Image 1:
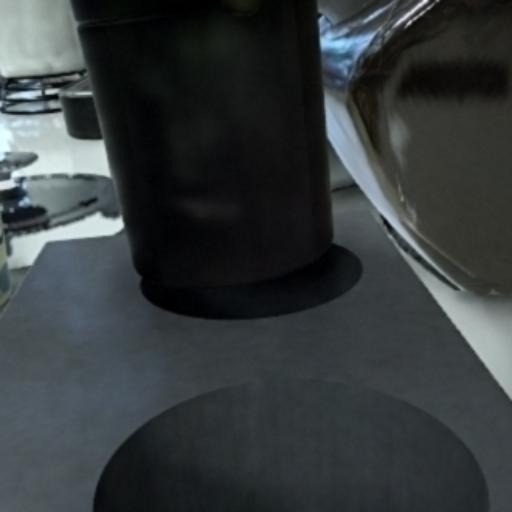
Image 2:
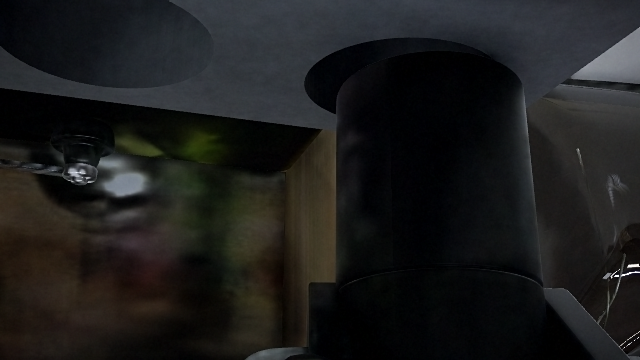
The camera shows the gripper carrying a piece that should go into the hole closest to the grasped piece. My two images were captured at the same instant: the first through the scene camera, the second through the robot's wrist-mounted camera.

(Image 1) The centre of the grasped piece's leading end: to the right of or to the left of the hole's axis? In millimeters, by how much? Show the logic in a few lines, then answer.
Leading end at [232, 247], hole at [249, 271]
Gap along the axis ≈ 3.9 mm
Pushed straight in, it lands at [234, 264]
Its miss has a component of 15.1 px to the left
Scale that way ≈ 4.71 px/mm
Offset = 15.1 / 4.71 = 3.2 mm
Answer: Left, 3.2 mm

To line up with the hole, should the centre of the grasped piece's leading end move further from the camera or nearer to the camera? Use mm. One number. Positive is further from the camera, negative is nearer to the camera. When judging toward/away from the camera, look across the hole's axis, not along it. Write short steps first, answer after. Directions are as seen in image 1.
Image 1: leading end at [232, 247], hole at [249, 271]
Image 2: leading end at [428, 98], hole at [402, 85]
Let g be the gap along the axis, d the offset away from image 1's camera, and s the offset to the right in image 1
s ≈ -3.2 mm
In image 1 it looks 5.5 mm out along the axis: 0.93 g + 0.37 d = 5.5
In image 2 it looks 6.0 mm across the axis (right is positive): 0.91 d - 0.42 s = 6.0
Solving: g = 3.9 mm, d = 5.1 mm
Answer: -5.1

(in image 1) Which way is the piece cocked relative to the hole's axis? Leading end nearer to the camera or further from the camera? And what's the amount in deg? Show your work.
If it were straight, the piece would be seen about 71° from end-on
It's seen about 70° from end-on
Its back end leans 71 - 70 = 1° nearer to the camera, so its leading end points further from the camera
Answer: Further, 1°
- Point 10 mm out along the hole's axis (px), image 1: [246, 225]
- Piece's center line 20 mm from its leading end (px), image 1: [217, 151]
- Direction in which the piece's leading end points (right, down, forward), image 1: [0.16, 0.85, 0.51]
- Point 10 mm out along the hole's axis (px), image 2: [403, 125]
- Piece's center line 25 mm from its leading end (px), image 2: [433, 199]
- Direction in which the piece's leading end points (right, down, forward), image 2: [0.01, -0.92, 0.38]
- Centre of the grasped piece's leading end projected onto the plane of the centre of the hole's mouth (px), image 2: [428, 83]
